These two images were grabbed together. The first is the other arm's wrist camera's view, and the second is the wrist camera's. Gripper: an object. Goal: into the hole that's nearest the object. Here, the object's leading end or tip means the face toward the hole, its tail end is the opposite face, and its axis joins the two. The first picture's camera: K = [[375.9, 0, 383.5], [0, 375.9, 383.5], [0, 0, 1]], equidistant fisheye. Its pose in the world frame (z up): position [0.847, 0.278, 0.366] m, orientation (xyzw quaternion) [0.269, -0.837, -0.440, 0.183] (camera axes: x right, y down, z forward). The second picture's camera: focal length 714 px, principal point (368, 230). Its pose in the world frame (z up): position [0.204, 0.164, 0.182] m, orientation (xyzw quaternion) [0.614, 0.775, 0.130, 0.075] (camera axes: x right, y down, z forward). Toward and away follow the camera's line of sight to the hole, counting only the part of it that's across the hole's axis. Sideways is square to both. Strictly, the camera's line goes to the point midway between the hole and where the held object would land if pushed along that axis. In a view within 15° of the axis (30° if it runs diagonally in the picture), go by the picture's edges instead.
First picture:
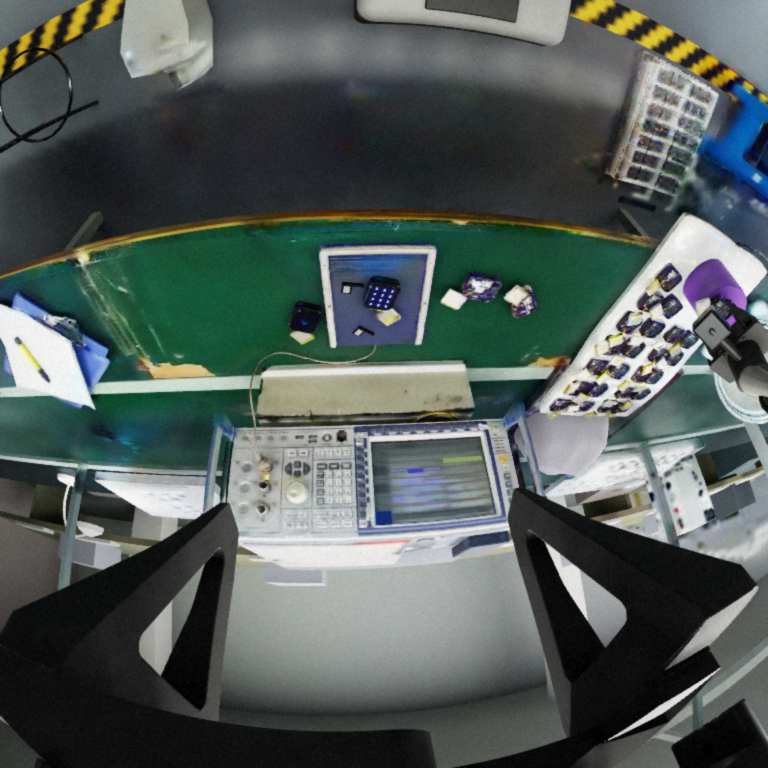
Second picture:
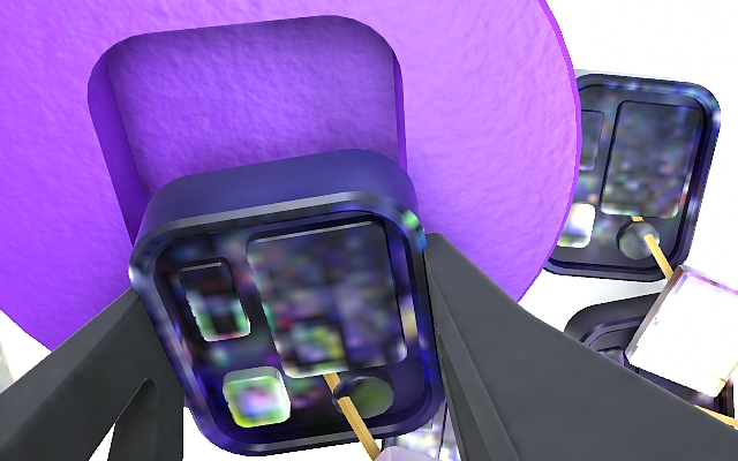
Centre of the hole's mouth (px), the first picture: (723, 309)
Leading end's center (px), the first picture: (717, 306)
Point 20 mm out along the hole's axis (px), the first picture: (728, 317)
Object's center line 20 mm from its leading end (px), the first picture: (722, 314)
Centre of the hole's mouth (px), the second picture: (265, 195)
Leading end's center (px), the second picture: (302, 289)
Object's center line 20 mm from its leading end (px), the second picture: (300, 384)
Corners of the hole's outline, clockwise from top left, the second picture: (66, 41), (398, 7), (414, 311), (162, 340)
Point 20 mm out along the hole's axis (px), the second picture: (260, 277)
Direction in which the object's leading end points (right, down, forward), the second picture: [-0.07, -0.58, 0.81]
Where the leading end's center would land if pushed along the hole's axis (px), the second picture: (302, 281)
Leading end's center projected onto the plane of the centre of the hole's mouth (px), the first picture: (717, 305)
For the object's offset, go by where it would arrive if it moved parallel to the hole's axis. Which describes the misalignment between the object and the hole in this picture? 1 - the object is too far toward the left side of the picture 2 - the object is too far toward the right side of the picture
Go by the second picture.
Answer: 2
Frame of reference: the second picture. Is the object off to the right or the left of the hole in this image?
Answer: The right
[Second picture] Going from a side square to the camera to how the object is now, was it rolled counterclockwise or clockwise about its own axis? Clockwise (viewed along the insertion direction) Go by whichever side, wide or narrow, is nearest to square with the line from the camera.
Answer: Counterclockwise
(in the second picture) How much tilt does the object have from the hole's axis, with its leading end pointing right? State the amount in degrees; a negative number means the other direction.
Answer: 1
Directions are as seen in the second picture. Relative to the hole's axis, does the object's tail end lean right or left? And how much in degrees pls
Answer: Left, 1°
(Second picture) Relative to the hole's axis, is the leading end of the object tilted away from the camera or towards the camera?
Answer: Towards
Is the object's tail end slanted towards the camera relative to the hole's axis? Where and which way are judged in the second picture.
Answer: No
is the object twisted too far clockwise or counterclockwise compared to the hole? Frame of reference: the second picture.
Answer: counterclockwise
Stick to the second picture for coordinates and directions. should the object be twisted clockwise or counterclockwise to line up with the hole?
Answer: clockwise
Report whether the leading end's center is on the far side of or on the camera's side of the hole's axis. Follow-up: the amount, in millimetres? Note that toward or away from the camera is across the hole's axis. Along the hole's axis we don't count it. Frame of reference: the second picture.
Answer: Far side, 15.9 mm
